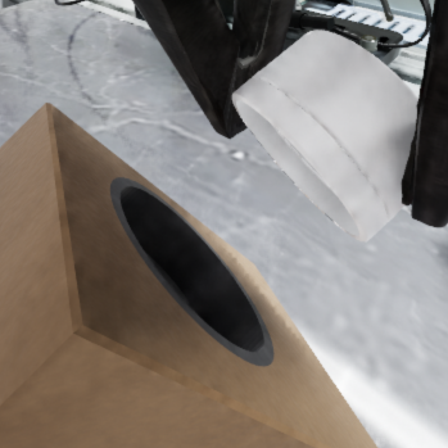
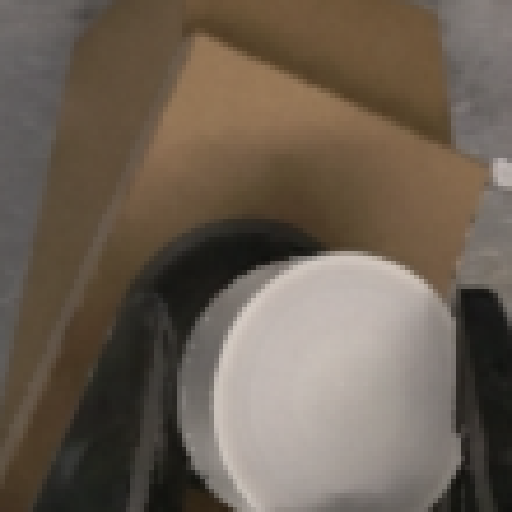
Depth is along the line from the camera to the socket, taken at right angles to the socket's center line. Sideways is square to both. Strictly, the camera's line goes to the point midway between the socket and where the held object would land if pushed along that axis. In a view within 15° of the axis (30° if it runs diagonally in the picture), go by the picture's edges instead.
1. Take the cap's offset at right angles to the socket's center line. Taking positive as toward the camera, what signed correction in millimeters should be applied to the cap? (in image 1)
-2.1 mm

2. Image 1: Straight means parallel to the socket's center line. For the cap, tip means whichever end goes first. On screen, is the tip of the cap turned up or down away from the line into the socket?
up

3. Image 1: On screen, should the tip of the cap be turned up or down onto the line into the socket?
down

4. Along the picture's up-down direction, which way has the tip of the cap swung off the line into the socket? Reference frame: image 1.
Upward

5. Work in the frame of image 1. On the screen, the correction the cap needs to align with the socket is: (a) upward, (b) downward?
(a) upward

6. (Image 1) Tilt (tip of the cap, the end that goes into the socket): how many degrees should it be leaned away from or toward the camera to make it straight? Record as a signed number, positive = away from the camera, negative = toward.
5°
